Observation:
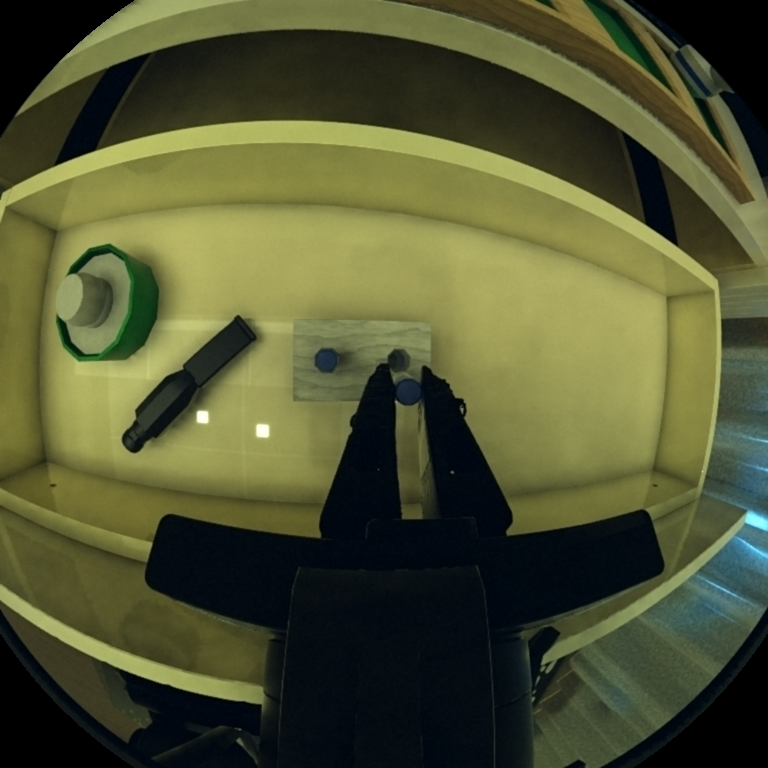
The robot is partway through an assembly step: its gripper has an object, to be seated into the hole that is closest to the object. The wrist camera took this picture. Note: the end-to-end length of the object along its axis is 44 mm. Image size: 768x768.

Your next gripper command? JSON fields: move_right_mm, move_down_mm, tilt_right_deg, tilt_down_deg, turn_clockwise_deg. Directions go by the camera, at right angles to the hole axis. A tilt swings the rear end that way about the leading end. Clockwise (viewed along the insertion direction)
{"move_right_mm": -0.7, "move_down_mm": -9.1, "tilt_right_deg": 10, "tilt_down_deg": 0, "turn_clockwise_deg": 0}
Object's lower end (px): (401,381)
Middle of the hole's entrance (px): (399,360)
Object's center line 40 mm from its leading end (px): (407,391)

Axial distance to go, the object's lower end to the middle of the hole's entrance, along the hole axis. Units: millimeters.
Can't tell exactly when looking along the axis: roughly 0 to 4 mm. A side view would help.
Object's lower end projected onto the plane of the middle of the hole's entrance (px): (400,381)
